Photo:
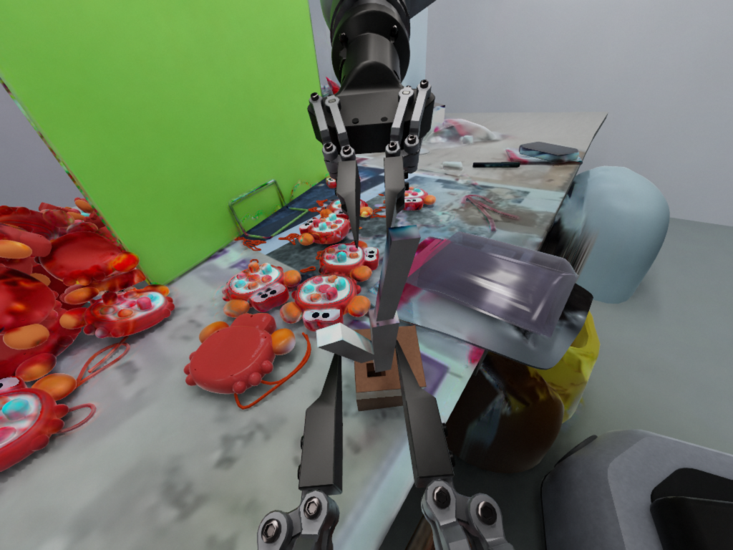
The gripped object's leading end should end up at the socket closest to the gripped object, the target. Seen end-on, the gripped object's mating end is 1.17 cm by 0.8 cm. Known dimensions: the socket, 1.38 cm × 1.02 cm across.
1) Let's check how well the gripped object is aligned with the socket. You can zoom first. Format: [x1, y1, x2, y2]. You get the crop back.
[320, 320, 420, 420]
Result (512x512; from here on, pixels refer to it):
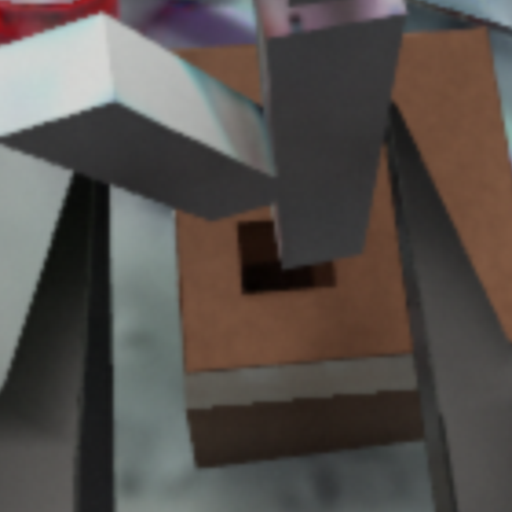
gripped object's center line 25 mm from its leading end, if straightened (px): (333, 187)
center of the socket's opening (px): (286, 254)

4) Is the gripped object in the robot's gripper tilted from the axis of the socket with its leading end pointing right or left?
right

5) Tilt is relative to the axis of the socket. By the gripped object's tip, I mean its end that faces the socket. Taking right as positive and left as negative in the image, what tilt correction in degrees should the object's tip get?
-3°

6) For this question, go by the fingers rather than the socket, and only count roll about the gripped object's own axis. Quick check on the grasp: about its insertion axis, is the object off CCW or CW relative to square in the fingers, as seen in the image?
CCW

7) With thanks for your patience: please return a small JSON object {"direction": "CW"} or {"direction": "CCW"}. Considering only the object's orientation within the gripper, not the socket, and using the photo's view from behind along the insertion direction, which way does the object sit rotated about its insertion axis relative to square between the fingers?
{"direction": "CCW"}
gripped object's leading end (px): (316, 232)
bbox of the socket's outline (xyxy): [236, 214, 336, 294]

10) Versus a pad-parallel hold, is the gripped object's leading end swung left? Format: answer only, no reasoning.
yes
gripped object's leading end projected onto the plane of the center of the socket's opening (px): (306, 258)
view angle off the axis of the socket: 11 degrees

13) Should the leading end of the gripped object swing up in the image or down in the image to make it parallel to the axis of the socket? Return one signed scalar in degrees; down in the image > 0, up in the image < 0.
0
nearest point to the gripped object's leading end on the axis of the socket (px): (294, 227)

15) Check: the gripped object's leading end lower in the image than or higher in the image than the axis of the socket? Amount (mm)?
0.6 mm lower

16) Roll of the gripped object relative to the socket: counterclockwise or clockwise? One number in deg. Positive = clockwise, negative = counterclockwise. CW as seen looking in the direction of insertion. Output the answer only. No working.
-5
